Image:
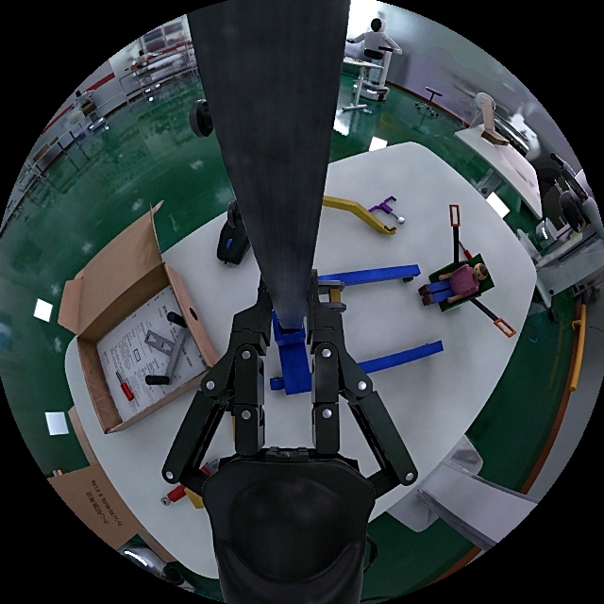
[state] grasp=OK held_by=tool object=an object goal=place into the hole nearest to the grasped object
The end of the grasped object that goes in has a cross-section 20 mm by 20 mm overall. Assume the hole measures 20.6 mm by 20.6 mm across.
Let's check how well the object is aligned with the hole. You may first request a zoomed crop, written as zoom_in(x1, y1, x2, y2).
zoom_in(240, 270, 340, 370)
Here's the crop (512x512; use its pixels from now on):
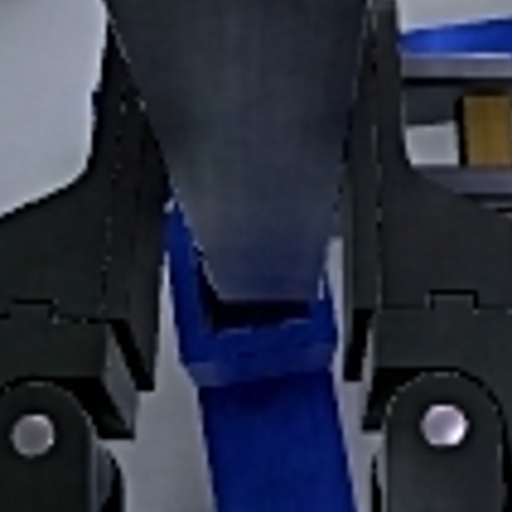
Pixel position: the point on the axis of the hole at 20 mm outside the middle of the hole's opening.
[244, 251]
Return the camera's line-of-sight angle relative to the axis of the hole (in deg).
13°
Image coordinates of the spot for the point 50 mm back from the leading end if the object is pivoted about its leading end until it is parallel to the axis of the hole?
[264, 168]
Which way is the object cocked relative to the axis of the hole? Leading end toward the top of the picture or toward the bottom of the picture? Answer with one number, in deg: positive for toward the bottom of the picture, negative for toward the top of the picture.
-1
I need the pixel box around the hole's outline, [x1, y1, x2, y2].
[188, 217, 308, 335]
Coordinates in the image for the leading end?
[269, 250]
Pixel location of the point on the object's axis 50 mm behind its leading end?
[262, 176]
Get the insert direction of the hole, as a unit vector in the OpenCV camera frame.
[-0.03, 0.32, 0.95]
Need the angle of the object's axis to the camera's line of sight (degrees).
13°
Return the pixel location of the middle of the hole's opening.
[248, 275]
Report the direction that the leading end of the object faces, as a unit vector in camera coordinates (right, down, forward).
[-0.02, 0.29, 0.96]
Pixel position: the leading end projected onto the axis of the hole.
[245, 260]
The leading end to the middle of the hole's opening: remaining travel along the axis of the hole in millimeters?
Can't tell exactly when looking along the axis: probably 7 to 31 mm. A look from the side would settle it.
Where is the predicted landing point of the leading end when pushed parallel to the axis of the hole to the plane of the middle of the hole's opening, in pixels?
[270, 266]
